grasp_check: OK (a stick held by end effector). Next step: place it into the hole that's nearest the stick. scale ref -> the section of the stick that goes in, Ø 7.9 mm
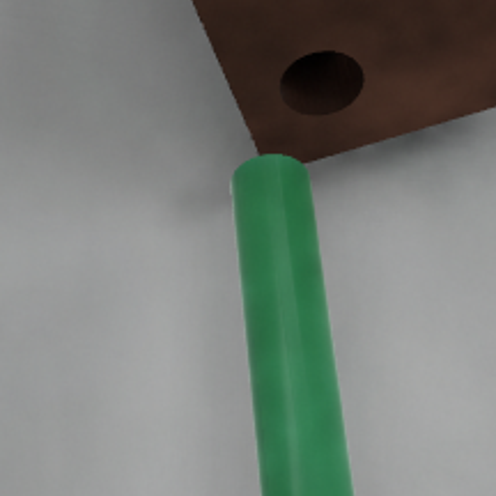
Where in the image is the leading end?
(270, 183)
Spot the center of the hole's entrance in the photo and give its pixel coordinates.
(322, 84)
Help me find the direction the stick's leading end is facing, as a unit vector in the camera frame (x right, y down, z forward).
[-0.13, -0.85, 0.51]
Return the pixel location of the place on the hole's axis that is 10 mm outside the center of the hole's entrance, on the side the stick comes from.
(338, 155)
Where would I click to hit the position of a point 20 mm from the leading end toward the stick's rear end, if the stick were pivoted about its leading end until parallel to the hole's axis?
(301, 349)
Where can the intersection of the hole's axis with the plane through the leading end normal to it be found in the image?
(341, 172)
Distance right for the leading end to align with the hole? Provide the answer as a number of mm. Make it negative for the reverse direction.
7.0
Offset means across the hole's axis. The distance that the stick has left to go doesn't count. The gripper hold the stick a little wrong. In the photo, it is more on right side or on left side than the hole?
Left side
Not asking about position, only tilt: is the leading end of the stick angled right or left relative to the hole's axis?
right
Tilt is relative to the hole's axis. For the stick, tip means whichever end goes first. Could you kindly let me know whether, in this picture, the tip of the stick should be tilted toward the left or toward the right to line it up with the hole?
The tip should be tilted toward the left.
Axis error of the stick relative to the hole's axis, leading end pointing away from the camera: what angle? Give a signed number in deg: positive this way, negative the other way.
1
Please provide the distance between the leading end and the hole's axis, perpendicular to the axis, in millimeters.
7.0
